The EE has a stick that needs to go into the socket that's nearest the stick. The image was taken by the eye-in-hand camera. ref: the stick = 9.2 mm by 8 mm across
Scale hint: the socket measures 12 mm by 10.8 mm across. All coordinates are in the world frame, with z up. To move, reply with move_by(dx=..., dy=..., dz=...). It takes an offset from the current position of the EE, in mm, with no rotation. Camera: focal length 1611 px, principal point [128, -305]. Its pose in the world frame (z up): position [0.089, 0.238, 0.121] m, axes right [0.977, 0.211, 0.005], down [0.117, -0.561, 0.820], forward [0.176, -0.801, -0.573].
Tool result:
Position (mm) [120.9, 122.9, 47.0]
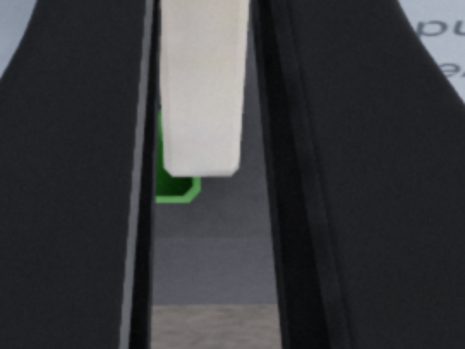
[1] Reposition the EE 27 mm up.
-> move_by(dx=0.0, dy=0.0, dz=27.0)
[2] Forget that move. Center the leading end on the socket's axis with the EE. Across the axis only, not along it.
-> move_by(dx=-6.8, dy=-1.7, dz=-2.9)
